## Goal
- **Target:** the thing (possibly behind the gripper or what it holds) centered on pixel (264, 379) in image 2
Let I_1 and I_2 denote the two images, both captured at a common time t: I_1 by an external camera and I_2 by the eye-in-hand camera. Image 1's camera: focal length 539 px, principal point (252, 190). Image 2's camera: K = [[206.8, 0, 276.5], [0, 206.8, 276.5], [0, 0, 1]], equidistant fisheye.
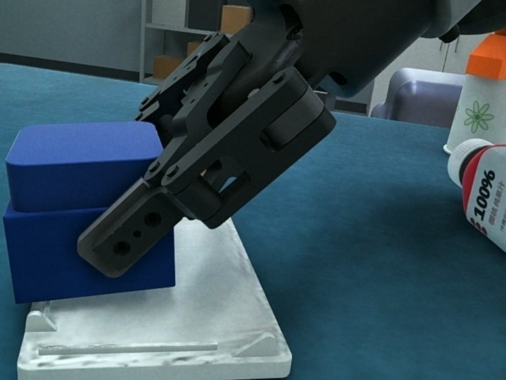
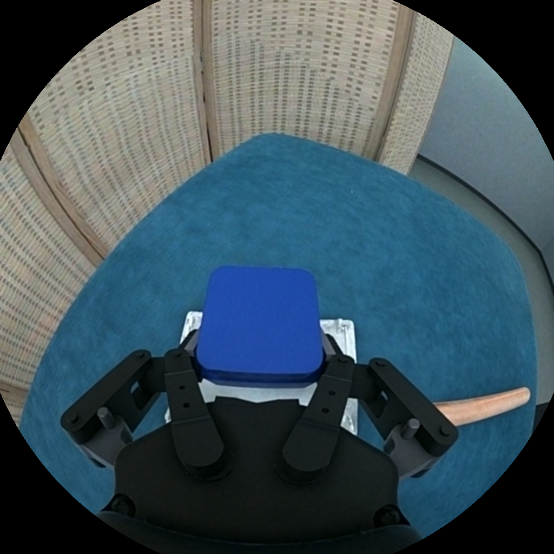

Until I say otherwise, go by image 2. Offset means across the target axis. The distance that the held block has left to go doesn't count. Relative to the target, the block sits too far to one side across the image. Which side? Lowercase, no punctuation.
left

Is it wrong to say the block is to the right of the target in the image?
Yes

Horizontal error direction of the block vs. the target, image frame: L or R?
L

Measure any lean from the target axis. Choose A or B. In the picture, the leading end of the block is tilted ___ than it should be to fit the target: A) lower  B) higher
A

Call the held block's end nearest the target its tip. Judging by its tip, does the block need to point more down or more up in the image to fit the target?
up

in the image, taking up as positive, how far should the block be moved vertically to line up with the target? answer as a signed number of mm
-24.8 mm

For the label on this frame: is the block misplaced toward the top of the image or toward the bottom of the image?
Top

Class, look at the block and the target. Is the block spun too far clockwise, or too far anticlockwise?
anticlockwise
